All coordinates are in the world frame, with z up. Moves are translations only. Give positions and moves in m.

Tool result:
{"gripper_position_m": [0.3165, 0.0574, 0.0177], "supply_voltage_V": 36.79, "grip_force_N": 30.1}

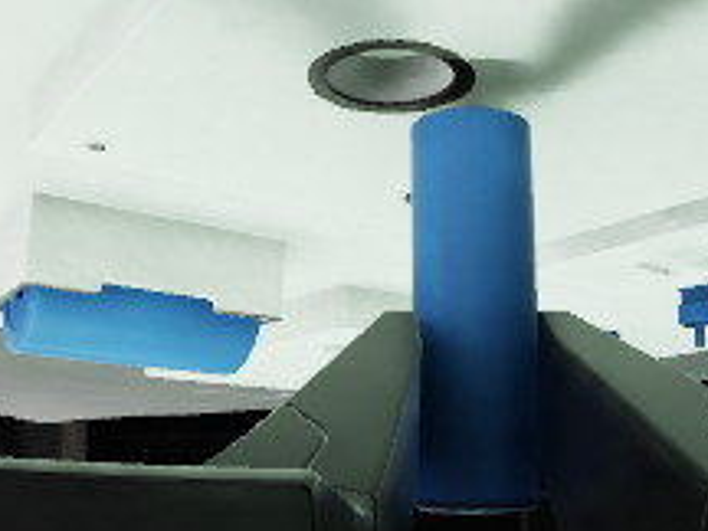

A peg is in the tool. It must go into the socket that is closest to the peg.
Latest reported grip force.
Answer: 30.1 N
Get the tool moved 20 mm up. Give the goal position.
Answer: [0.3165, 0.0574, 0.0377]
